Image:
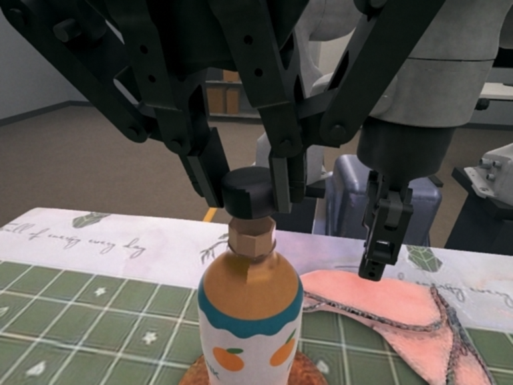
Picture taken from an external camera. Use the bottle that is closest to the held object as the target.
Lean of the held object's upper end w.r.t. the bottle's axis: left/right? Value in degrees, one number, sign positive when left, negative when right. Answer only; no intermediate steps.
7
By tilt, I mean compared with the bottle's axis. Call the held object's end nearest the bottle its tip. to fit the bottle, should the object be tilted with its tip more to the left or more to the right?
left
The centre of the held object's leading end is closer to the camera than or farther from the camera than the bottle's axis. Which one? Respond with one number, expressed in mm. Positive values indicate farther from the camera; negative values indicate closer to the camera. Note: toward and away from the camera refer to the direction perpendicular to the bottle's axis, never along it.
8.0
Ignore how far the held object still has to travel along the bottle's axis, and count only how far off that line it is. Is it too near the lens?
No
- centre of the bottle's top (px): (252, 223)
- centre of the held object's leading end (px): (252, 206)
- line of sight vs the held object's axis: 59 degrees
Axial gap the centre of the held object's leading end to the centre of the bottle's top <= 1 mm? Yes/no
no
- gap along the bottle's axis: 5.4 mm
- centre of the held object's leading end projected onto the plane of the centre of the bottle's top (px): (252, 214)
